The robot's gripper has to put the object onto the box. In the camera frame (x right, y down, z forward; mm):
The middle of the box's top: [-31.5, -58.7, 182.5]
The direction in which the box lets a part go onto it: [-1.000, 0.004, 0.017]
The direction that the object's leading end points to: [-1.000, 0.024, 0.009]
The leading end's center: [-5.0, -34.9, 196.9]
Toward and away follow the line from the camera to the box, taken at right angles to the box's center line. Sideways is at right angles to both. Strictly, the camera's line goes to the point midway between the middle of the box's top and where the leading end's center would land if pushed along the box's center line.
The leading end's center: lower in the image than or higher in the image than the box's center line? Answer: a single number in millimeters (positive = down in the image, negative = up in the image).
26.8
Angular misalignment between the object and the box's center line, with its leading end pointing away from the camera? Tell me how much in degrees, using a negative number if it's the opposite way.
-1
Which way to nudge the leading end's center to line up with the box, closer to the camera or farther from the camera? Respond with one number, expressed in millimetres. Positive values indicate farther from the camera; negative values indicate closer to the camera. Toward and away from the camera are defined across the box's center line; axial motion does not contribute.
-8.7
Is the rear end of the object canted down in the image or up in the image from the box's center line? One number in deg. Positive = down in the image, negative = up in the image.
-1
